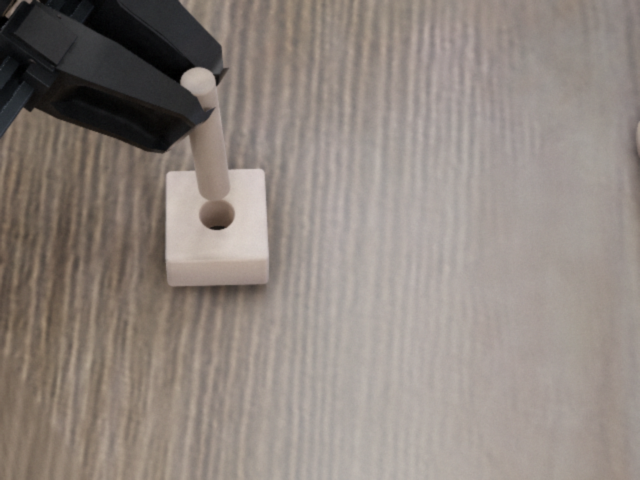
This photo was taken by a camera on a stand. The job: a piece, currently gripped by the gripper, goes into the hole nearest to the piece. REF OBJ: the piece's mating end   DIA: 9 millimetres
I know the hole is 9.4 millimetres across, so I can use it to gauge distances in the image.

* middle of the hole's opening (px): [216, 213]
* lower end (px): [214, 187]
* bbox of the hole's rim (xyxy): [199, 198, 234, 229]
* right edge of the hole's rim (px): [234, 213]
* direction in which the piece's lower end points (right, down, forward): [0.02, 0.52, 0.85]
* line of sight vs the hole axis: 31 degrees

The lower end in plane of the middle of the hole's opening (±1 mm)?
no
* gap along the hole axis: 0.0146 m
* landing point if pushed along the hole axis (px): [215, 214]

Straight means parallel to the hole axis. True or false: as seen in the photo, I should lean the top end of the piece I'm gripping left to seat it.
False

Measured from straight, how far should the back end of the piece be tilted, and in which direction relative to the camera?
2°, toward the camera
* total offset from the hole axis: 0.0005 m
